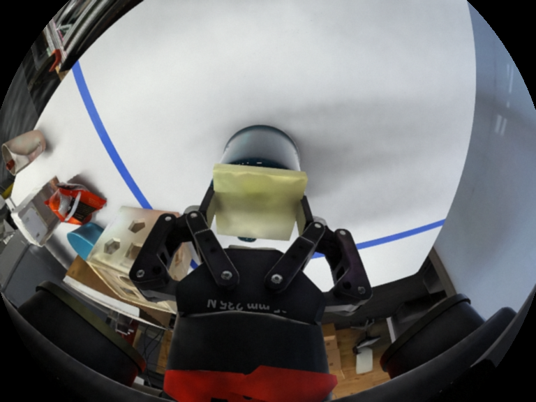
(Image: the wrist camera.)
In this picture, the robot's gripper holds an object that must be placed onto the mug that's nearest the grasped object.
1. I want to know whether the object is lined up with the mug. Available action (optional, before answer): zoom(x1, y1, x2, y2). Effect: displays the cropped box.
zoom(160, 90, 360, 290)
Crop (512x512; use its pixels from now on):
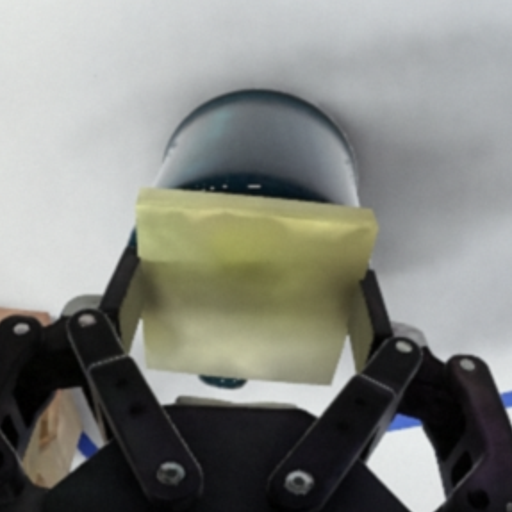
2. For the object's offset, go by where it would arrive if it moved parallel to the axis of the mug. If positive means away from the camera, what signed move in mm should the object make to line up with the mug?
+4.4 mm
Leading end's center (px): (245, 288)
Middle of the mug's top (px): (244, 293)
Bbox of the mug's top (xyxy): [125, 182, 366, 374]
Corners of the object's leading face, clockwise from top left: (140, 182), (372, 209), (327, 369), (148, 349)
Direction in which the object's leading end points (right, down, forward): [0.02, -0.62, 0.78]
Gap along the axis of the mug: 2.5 mm
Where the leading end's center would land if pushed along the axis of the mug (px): (246, 284)
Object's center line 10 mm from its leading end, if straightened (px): (243, 306)
